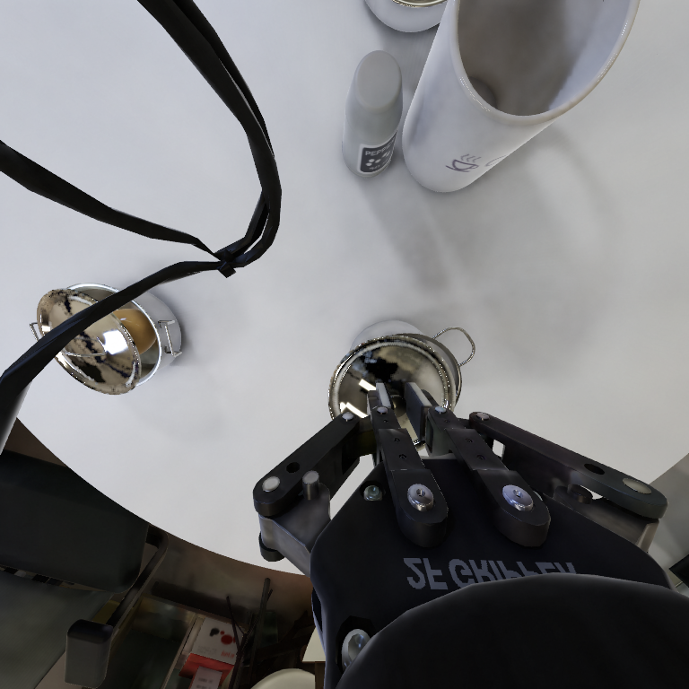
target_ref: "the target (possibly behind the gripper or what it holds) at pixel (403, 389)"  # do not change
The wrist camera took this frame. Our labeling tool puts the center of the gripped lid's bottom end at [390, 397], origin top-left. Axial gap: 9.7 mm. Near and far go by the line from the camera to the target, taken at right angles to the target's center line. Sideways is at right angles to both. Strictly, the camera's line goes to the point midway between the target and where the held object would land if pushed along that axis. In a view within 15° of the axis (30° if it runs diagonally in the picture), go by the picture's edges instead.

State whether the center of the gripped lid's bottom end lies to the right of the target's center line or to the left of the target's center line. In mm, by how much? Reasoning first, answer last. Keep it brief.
Leading end at [390, 397], target at [403, 389]
Gap along the axis ≈ 9.7 mm
Pushed straight on, it lands at [388, 391]
Its miss has a component of 14.4 px left
Scale that way ≈ 1.23 px/mm
Offset = 14.4 / 1.23 = 11.7 mm
Final answer: left, 11.7 mm
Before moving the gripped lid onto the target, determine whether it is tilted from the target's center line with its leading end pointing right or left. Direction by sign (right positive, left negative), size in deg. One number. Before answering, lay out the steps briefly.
Leading end at [390, 397]
10 mm back along its center line: [393, 402]
If it were straight, that would be at [393, 404]
The difference has a component of 0.9 px right
At about 1.37 px/mm, that's 0.9 / 1.37 = 0.7 mm
Its back end leans asin(0.7 / 10) = 4° that way, so its leading end points left
Final answer: -4
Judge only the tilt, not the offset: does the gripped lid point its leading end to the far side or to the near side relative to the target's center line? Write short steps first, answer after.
If it were straight, the gripped lid would be seen about 32° from end-on
It's seen about 24° from end-on
Its back end leans 32 - 24 = 8° to the near side, so its leading end points to the far side
Final answer: far side
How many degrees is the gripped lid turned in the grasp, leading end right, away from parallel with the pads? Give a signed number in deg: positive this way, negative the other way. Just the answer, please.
-1
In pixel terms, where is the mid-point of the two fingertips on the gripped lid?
[394, 395]
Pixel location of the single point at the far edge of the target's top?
[421, 434]
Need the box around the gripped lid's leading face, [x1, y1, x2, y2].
[336, 343, 445, 447]
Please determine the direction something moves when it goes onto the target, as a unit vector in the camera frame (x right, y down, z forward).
[0.01, -0.29, 0.96]
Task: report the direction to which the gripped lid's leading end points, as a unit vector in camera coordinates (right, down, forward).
[0.01, -0.14, 0.99]
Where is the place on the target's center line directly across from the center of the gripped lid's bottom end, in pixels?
[406, 395]
